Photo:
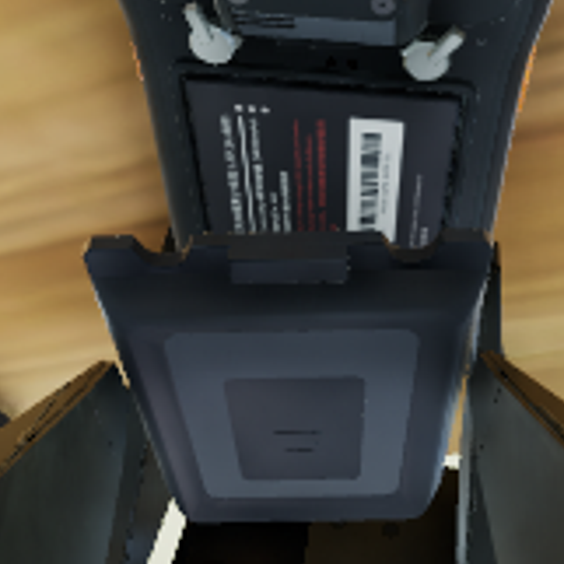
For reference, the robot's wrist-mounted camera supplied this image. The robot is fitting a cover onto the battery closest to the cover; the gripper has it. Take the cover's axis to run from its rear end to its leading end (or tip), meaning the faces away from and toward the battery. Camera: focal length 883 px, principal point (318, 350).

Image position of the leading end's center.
(298, 392)
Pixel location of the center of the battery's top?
(323, 231)
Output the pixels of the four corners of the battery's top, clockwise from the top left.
(183, 81), (465, 105), (425, 341), (223, 319)
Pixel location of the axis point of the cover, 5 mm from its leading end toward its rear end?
(298, 415)
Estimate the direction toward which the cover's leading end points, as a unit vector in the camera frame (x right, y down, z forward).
[-0.01, -0.83, 0.55]
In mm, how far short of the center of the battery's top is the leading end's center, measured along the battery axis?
39.4 mm
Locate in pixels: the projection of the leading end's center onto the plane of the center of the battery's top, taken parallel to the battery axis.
(325, 231)
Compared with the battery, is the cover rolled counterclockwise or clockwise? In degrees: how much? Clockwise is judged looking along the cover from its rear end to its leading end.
0°
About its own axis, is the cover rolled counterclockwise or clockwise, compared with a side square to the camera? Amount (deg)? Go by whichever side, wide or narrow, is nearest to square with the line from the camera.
counterclockwise, 2°
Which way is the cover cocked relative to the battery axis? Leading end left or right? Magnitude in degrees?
left, 8°
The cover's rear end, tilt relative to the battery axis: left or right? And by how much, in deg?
right, 8°
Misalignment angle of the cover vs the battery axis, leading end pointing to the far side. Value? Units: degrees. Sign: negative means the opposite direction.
1
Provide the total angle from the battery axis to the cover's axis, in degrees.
8°
